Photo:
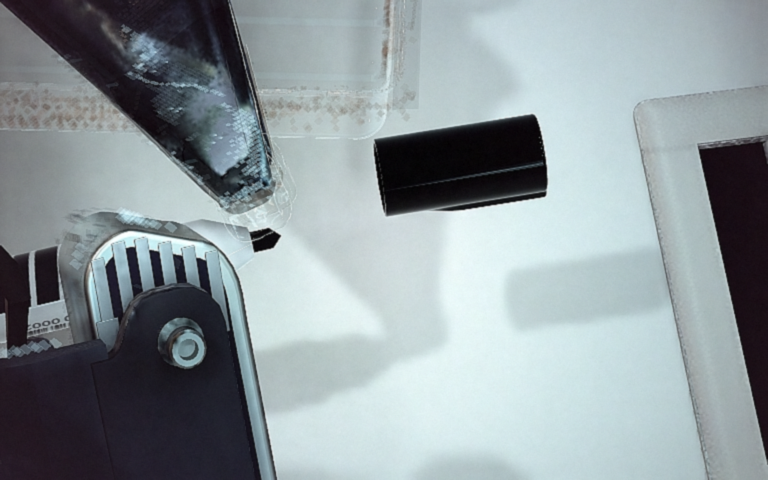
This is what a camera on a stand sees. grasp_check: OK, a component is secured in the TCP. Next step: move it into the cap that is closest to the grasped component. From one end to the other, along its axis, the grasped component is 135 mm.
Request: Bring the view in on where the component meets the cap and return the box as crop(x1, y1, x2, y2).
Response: crop(200, 80, 430, 310)
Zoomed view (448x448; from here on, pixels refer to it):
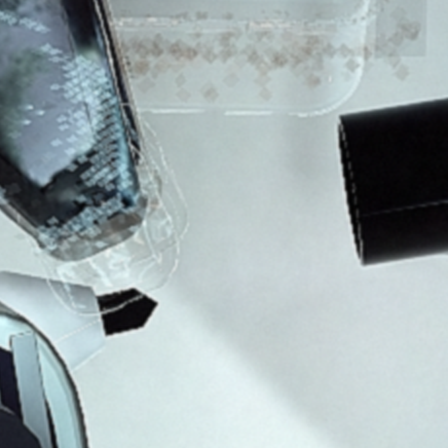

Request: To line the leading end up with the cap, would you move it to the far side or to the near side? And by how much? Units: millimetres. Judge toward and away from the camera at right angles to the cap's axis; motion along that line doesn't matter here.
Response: Can't tell exactly from this view: probably between 6.0 mm to the near side and 8.0 mm to the far side. I'd look again from closer, or from another side.

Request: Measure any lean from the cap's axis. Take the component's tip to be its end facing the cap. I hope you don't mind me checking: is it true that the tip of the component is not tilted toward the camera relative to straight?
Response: Yes

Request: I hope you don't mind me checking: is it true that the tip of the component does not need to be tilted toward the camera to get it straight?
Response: No

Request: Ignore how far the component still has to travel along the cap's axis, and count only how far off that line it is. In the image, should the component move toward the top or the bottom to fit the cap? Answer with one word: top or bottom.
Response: top

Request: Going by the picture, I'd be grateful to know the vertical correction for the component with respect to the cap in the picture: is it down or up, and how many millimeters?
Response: Up, 7.8 mm
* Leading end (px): x=158, y=302
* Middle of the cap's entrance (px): x=349, y=191
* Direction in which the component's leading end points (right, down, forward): [0.97, -0.23, 0.13]
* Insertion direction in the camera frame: [0.99, -0.16, 0.06]
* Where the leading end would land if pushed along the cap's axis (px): x=361, y=270
